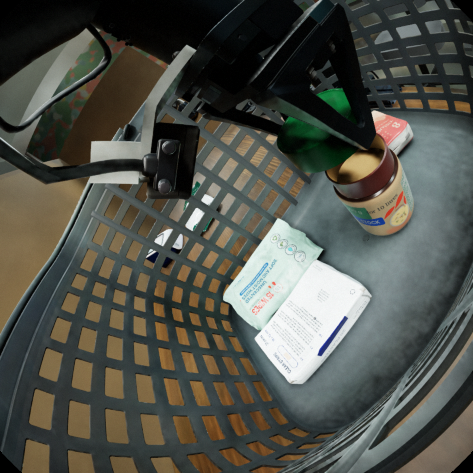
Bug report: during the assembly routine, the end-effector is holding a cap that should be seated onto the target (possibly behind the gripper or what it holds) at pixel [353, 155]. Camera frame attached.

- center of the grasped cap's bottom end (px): [328, 137]
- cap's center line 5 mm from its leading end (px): [324, 132]
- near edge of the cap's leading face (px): [344, 161]
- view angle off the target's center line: 52 degrees
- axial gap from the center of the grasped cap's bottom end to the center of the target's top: 29.7 mm
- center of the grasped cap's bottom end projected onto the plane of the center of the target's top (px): [347, 163]
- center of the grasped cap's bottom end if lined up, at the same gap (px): [335, 129]
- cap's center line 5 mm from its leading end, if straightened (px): [324, 132]
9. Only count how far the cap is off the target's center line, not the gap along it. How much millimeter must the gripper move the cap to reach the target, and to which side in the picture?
7.9 mm to the right
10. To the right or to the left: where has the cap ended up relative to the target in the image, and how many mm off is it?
To the left, 7.9 mm
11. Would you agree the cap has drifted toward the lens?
Yes
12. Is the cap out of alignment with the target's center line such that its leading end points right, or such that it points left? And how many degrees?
1 degree left
